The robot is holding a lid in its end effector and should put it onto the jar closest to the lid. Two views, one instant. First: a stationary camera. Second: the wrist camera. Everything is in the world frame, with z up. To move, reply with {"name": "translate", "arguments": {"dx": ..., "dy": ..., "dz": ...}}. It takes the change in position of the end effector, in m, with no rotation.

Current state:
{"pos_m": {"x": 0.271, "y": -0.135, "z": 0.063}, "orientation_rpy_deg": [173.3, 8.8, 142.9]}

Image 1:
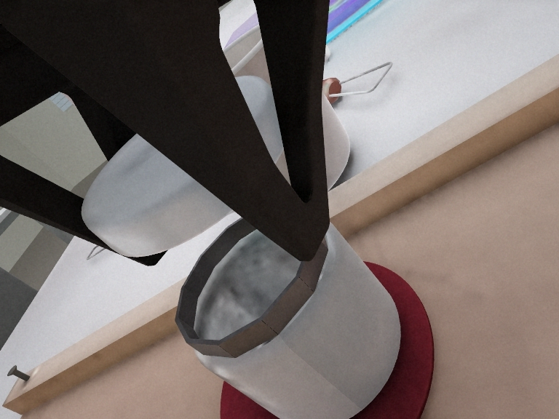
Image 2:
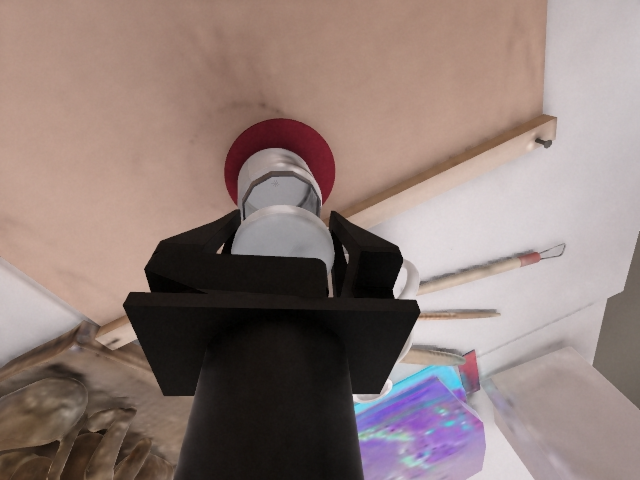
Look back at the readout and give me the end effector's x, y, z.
{"x": 0.271, "y": -0.135, "z": 0.063}
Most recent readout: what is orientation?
[173.3, 8.8, 142.9]
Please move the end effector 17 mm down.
{"name": "translate", "arguments": {"dx": 0.000, "dy": 0.000, "dz": -0.017}}
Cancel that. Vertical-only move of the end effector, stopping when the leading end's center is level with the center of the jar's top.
{"name": "translate", "arguments": {"dx": 0.000, "dy": 0.000, "dz": -0.030}}
